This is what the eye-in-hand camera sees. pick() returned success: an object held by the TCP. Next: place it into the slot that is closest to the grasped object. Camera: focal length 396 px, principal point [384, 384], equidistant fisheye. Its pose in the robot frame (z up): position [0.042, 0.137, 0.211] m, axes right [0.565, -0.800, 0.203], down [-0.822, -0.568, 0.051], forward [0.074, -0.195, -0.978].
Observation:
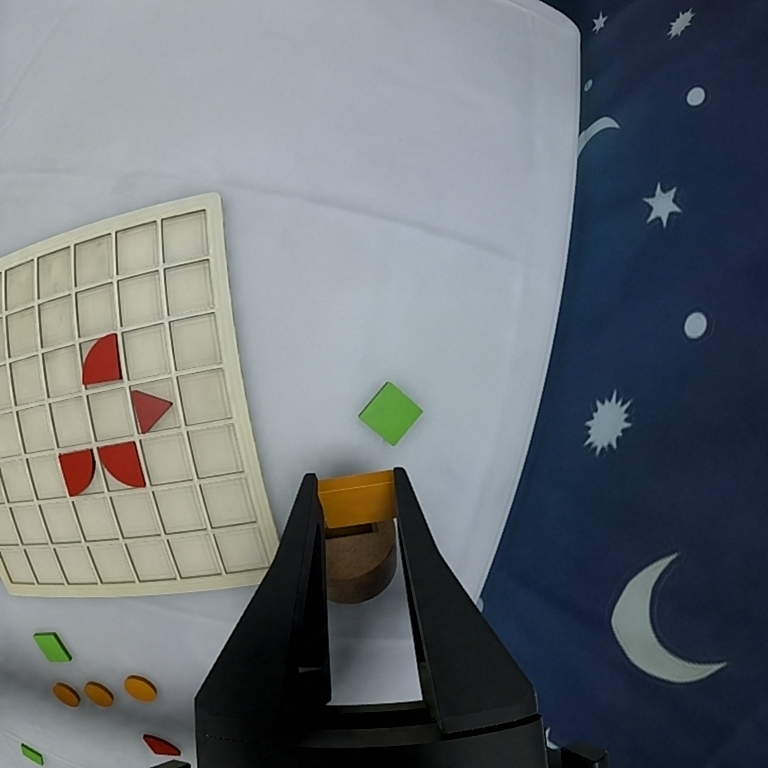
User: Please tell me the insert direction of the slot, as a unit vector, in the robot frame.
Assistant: [-0.58, -0.60, -0.55]
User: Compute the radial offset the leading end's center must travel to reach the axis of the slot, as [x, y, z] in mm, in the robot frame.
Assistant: [-0.9, 10.8, -10.9]
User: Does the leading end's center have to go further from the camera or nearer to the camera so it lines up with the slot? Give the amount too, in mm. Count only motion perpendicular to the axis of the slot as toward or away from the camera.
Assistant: further, 12.6 mm
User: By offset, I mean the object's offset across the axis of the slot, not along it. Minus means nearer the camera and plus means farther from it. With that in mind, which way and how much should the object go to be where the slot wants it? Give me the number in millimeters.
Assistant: +12.6 mm
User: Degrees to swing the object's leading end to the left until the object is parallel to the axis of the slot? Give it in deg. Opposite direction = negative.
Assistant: 1.0
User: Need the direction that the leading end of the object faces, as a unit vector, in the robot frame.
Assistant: [-0.53, -0.58, -0.63]
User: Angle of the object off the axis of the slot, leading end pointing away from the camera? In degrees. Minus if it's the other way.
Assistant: 5.6
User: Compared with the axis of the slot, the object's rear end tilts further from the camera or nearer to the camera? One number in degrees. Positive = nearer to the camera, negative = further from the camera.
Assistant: 5.6
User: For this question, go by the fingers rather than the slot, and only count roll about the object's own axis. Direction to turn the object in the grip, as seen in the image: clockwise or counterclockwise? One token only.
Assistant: clockwise
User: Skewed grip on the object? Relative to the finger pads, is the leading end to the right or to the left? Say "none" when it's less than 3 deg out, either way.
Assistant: none
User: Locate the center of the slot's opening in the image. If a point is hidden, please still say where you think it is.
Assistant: [342, 531]
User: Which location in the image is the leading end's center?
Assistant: [362, 518]
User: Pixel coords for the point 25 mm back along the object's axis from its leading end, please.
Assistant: [355, 482]
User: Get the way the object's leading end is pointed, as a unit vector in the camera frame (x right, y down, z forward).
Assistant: [0.04, 0.73, 0.69]
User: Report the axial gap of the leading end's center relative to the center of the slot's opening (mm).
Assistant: 26.8 mm
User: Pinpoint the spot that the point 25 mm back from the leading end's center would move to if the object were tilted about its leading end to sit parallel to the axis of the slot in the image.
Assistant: [355, 475]
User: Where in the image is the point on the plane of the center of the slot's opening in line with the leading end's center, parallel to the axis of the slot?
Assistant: [367, 551]
